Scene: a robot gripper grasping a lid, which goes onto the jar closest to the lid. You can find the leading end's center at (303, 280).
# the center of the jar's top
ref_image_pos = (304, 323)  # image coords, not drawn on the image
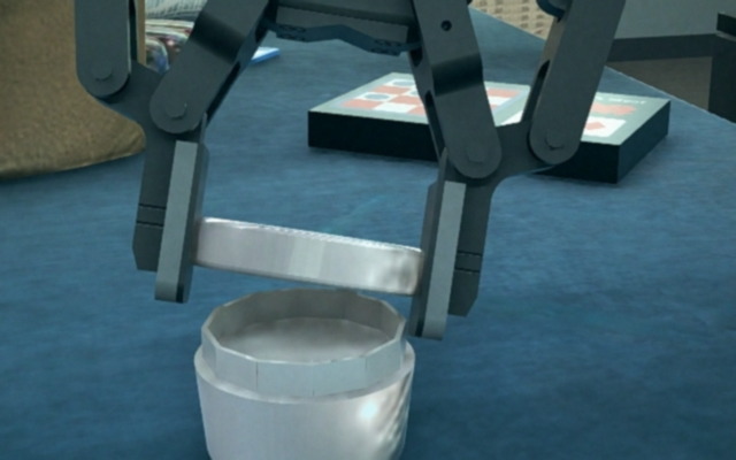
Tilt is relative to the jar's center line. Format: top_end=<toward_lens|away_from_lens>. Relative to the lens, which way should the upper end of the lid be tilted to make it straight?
top_end=toward_lens

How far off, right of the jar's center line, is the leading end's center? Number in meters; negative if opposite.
0.000

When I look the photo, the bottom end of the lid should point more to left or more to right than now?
right

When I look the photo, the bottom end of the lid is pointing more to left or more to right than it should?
left
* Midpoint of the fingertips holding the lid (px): (300, 305)
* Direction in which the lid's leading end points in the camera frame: [-0.14, 0.99, -0.02]
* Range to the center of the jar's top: 32.8 cm
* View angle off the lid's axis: 89°
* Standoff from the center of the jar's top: 0.011 m
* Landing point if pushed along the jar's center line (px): (304, 323)
